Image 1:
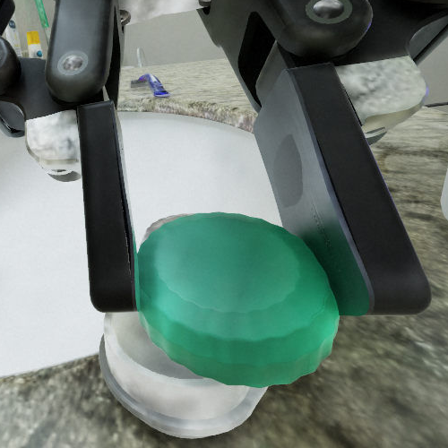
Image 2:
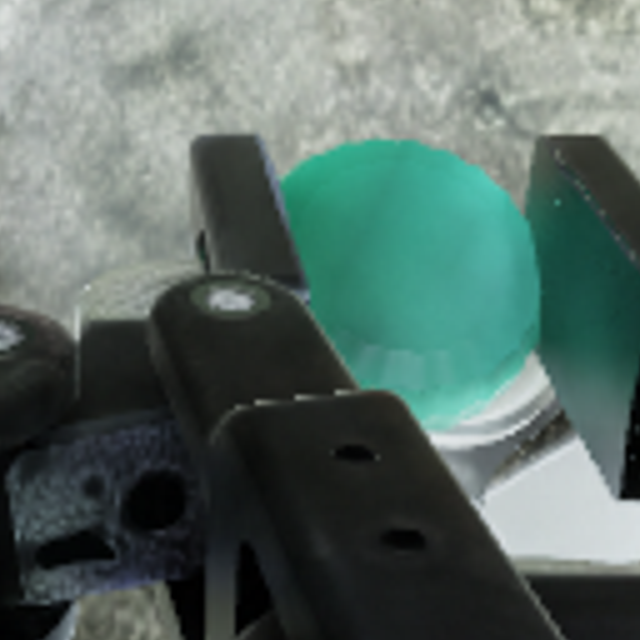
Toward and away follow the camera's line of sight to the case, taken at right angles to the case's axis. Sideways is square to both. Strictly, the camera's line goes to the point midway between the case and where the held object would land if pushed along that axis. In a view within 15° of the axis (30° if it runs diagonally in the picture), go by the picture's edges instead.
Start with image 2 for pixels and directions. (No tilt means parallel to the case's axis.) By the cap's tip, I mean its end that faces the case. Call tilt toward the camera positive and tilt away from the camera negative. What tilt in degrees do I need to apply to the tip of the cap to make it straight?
-12.9°

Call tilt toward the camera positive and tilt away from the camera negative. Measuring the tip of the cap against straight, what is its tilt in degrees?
+12.9°

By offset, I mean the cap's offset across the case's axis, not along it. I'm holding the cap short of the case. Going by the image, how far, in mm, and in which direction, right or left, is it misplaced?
7.8 mm, left

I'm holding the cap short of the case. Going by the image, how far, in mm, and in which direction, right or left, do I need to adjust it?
7.8 mm, right
